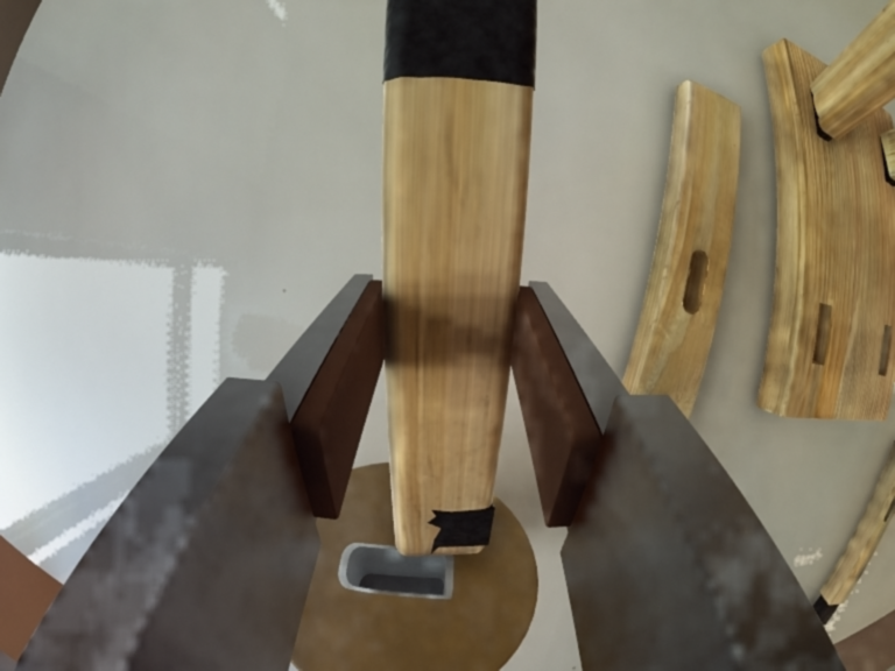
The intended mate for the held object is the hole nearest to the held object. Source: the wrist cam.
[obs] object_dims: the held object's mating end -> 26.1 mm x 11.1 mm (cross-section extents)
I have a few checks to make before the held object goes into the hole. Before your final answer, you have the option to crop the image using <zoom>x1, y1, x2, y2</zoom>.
<zoom>250, 211, 710, 671</zoom>
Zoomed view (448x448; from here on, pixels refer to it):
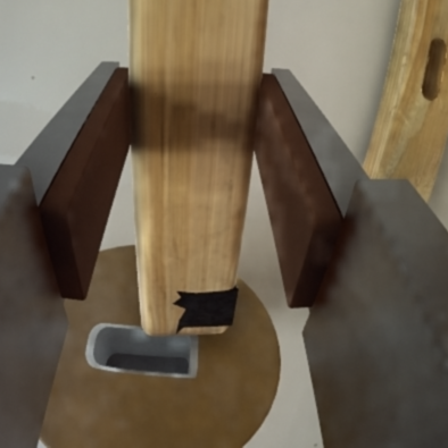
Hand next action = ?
Tilt the held object's rear end 11 deg closer to the camera, pivoting on its leading end. Turn it 7 deg clockwise, as seen from its rear end. Shift the held object 13.6 mm left and 5.0 mm closer to the camera. Then guide it straight in.
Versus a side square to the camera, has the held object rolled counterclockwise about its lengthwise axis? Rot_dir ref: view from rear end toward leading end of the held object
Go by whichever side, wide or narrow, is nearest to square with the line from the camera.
Yes
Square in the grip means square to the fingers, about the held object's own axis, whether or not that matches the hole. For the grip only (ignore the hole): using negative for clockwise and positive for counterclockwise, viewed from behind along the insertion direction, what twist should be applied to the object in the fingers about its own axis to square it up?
-6°
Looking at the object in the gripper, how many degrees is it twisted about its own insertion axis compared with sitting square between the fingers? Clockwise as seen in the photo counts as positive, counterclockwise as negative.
-6°
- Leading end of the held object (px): (185, 323)
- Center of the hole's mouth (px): (141, 349)
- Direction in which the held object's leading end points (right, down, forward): [-0.04, 0.91, 0.41]
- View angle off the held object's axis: 37 deg
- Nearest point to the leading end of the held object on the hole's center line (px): (139, 340)
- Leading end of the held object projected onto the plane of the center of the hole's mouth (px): (184, 333)
